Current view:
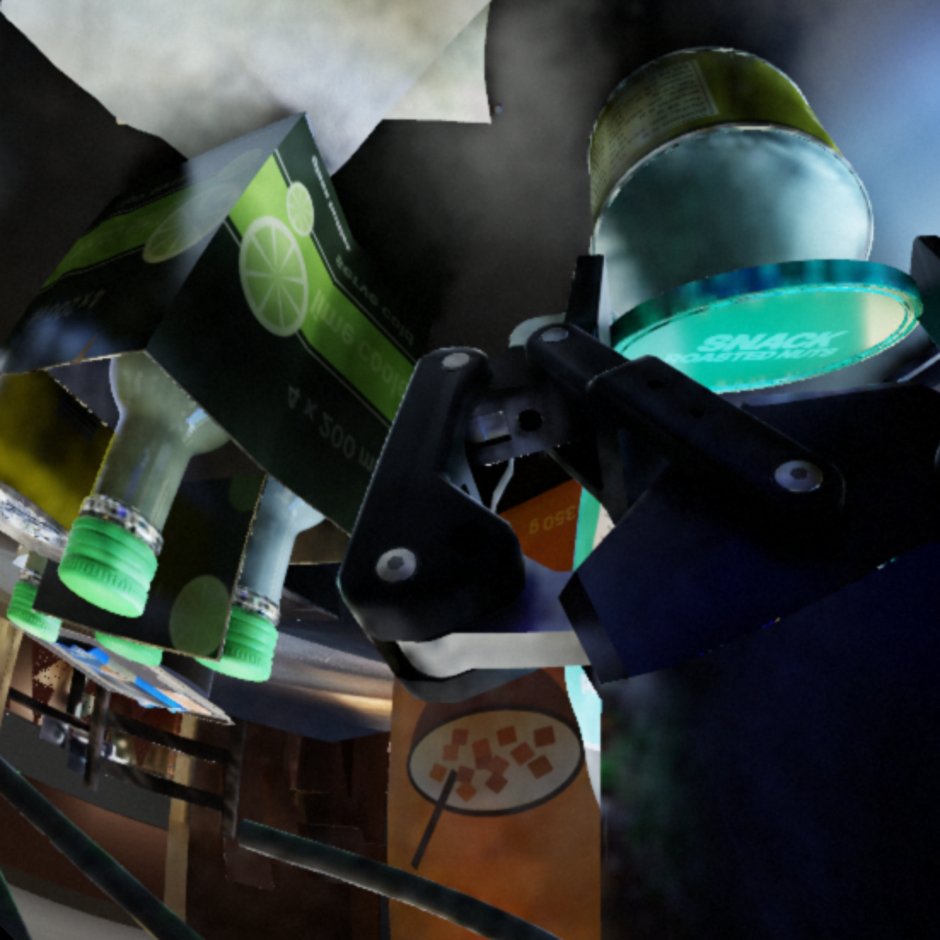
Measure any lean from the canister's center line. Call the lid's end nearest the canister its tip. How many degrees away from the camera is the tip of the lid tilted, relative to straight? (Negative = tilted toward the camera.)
-24.9°
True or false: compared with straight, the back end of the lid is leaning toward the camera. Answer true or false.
false
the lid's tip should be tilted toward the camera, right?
no
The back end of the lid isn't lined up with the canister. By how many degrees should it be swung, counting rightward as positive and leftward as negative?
+6.3°
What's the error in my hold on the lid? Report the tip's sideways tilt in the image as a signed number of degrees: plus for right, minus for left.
6.3°
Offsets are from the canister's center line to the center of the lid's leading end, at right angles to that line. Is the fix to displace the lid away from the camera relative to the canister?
No
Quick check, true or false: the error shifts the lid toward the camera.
False
